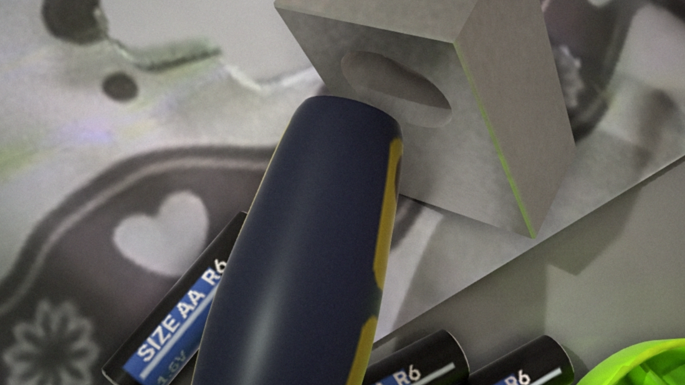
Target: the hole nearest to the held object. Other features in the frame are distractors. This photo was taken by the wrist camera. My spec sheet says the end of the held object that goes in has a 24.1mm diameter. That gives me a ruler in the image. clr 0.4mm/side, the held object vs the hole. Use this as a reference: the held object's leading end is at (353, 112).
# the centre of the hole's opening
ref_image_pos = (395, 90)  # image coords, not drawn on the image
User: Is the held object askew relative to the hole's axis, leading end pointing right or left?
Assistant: left

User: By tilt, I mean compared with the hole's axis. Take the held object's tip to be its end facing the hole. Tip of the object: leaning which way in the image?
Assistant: Left
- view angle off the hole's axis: 66°
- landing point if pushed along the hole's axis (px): (375, 75)

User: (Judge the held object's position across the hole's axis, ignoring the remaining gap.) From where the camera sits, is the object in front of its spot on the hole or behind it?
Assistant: in front
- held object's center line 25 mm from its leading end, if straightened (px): (289, 220)

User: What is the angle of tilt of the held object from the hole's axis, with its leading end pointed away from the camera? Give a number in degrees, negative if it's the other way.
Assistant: 0
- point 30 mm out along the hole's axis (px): (322, 217)
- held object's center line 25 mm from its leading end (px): (318, 233)
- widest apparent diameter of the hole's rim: 125 px
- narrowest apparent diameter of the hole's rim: 52 px
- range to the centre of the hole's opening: 15.5 cm
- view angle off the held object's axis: 69°
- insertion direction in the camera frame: [0.48, -0.82, 0.30]
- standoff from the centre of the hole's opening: 9 mm
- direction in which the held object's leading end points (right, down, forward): [0.27, -0.92, 0.29]
